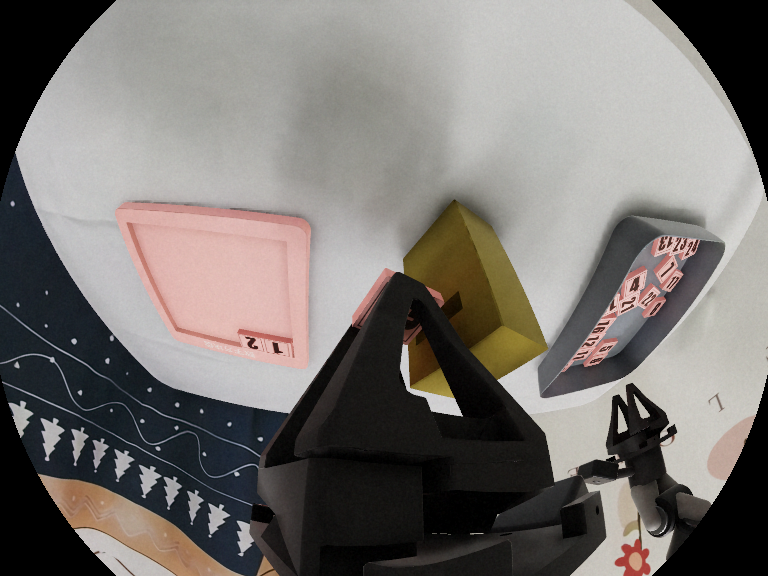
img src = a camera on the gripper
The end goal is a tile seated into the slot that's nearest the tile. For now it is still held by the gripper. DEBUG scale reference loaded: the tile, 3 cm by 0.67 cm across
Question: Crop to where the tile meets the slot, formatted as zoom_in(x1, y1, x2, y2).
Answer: zoom_in(300, 270, 450, 420)
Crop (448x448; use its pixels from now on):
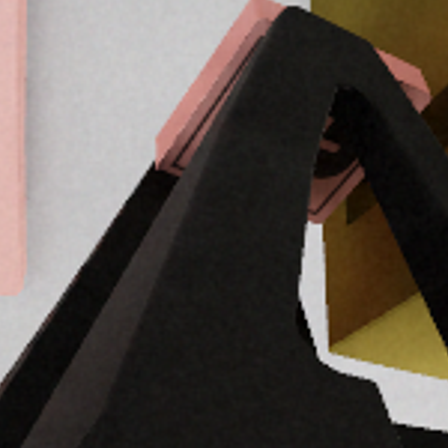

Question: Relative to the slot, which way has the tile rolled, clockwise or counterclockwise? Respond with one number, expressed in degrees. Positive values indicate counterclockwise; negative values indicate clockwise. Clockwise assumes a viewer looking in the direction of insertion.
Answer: 10.9

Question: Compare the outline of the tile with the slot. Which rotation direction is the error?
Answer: Counterclockwise

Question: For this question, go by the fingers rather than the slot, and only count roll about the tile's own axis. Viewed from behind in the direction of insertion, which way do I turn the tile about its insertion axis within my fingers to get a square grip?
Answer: Clockwise

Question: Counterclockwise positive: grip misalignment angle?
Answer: +10.9°

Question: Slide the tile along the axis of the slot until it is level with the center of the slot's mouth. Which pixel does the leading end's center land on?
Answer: (404, 165)

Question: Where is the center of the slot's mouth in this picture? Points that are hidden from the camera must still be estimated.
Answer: (408, 148)

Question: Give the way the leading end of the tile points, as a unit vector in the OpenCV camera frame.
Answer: [0.85, 0.36, 0.38]

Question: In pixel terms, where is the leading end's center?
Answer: (369, 151)

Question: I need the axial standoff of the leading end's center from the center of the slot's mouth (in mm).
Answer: 7.1

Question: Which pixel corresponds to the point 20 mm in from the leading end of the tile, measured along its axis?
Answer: (262, 108)

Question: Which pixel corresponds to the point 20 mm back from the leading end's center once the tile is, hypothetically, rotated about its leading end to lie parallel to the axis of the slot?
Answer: (261, 105)

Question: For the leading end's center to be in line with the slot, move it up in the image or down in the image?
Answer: Up

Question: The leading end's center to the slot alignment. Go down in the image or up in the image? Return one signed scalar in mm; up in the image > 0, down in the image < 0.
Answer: 2.7

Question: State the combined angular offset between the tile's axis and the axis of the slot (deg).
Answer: 1.5
